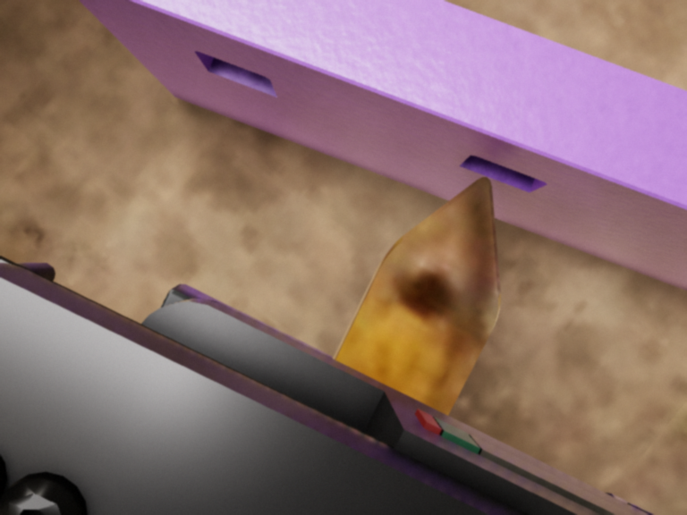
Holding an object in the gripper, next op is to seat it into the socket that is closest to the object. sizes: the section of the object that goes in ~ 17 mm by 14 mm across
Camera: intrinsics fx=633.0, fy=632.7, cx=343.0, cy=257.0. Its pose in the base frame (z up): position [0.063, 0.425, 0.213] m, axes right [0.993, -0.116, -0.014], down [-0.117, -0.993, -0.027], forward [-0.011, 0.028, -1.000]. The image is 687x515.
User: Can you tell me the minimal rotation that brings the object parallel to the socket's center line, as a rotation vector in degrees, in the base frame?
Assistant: [6, -3, 5]
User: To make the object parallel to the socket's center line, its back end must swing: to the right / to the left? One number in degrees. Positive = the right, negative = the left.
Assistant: 4
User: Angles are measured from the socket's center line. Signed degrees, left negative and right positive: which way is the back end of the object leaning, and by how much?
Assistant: -4°
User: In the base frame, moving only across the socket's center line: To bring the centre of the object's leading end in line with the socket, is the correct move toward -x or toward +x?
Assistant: +x
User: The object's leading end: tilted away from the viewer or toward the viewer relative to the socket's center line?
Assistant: away
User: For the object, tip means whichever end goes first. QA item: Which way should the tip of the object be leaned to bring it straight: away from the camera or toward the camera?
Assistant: The tip should be leaned 8° toward the camera.
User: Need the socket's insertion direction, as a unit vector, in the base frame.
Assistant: [0.46, 0.89, 0.00]
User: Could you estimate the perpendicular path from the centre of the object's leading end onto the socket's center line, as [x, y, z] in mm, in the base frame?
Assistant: [3.2, -1.7, 1.6]
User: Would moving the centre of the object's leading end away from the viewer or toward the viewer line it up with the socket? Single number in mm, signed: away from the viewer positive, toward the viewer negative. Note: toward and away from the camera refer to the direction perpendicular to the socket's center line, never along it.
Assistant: -1
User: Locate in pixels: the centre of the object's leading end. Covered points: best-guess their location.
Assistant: (480, 183)
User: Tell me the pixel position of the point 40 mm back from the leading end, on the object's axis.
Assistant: (409, 335)
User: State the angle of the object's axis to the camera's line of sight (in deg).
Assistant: 71°
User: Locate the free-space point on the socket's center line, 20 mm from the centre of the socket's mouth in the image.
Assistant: (471, 253)
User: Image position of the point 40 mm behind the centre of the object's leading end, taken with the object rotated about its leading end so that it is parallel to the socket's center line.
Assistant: (421, 340)
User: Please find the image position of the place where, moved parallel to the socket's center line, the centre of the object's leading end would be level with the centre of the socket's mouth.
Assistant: (485, 170)
